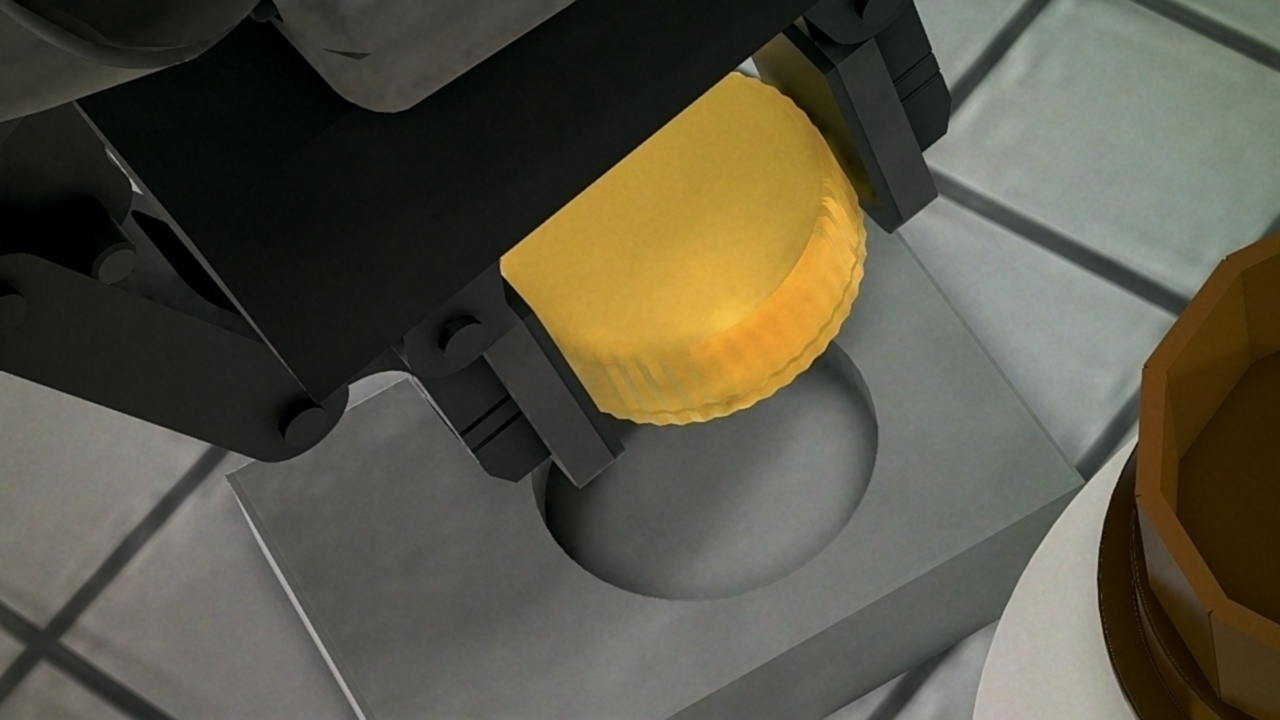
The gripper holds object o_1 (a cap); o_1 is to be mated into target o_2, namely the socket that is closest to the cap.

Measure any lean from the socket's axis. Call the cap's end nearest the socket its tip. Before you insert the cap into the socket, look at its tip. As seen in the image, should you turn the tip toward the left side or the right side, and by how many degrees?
The left side, 9 degrees
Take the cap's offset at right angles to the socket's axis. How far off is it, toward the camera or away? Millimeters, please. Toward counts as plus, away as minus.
-2 mm
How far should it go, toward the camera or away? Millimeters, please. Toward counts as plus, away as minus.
+2 mm
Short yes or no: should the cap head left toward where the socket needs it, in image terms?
Yes
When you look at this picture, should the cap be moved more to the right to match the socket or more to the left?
left
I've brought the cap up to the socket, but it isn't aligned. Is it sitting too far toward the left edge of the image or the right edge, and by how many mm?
The right edge, 5 mm
